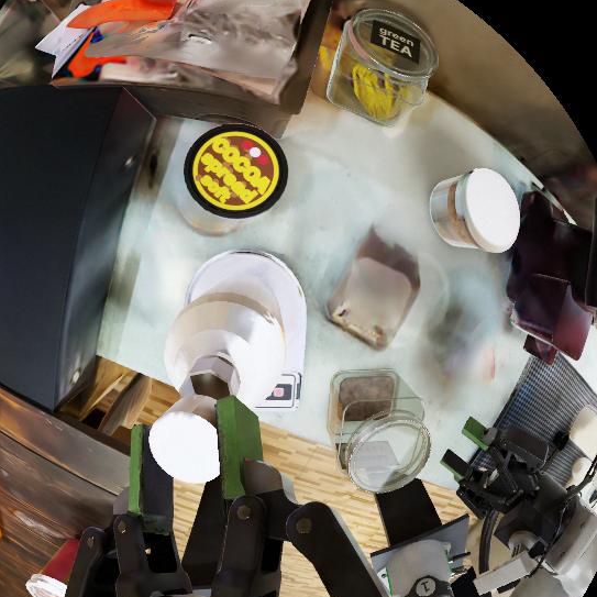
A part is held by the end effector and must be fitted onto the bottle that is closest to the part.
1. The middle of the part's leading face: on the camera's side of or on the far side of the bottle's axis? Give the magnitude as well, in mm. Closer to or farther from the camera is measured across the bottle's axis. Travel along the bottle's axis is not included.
Far side, 8.3 mm
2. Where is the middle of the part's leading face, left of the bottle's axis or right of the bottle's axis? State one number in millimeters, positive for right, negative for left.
3.4
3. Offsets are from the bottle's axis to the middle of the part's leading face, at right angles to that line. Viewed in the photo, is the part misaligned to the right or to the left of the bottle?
Right
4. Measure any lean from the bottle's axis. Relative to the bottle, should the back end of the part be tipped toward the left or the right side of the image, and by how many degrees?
Toward the right side, 9.2 degrees
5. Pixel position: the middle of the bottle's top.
(206, 396)
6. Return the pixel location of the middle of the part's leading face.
(201, 429)
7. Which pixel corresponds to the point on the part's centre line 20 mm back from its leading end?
(184, 451)
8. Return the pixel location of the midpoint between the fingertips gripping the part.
(192, 422)
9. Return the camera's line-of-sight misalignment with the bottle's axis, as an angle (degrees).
28.9°
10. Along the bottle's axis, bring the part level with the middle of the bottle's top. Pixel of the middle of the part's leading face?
(207, 412)
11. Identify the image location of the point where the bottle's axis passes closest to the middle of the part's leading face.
(200, 411)
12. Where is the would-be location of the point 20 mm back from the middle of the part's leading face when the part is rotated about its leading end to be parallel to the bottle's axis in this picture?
(191, 456)
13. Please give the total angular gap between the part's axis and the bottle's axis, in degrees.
9.5°
